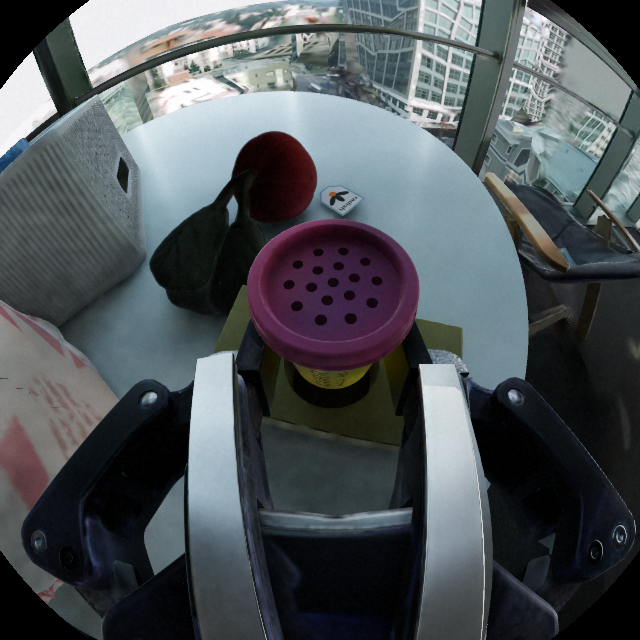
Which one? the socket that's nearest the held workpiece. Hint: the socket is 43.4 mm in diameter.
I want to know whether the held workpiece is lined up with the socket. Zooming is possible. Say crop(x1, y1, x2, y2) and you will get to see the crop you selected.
crop(190, 210, 440, 460)
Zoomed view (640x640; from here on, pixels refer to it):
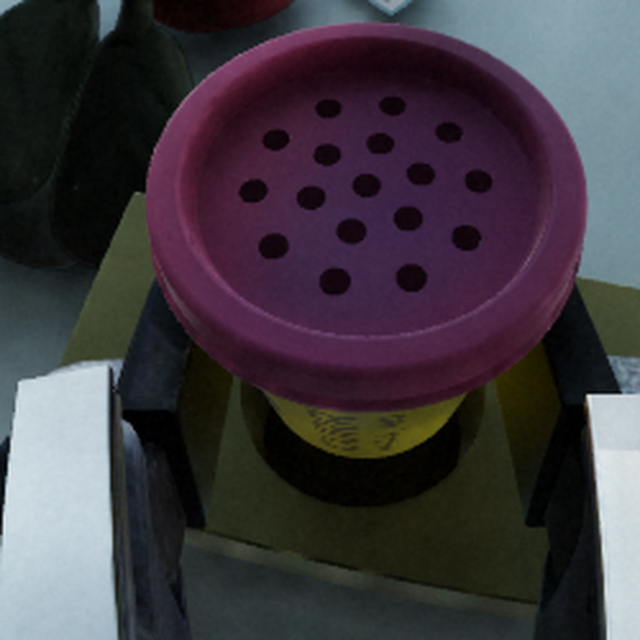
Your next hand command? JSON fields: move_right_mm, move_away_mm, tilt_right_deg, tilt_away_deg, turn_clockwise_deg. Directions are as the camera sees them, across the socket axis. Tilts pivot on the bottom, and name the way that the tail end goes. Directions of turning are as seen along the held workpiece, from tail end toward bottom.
{"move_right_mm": -0.3, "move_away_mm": -4.9, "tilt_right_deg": 0, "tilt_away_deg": -1, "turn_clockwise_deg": 0}
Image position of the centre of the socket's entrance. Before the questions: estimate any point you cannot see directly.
(362, 385)
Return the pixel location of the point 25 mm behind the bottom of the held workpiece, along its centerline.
(365, 292)
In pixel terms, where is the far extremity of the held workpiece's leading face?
(366, 269)
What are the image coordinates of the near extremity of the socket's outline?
(360, 507)
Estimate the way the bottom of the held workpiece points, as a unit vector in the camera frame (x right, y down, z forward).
[0.04, 0.49, 0.87]
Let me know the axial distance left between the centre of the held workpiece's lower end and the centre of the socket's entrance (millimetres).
0.5
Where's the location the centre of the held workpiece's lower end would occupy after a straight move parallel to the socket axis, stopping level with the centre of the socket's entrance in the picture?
(365, 360)
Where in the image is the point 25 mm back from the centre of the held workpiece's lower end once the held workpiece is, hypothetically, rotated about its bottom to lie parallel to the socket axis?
(366, 294)
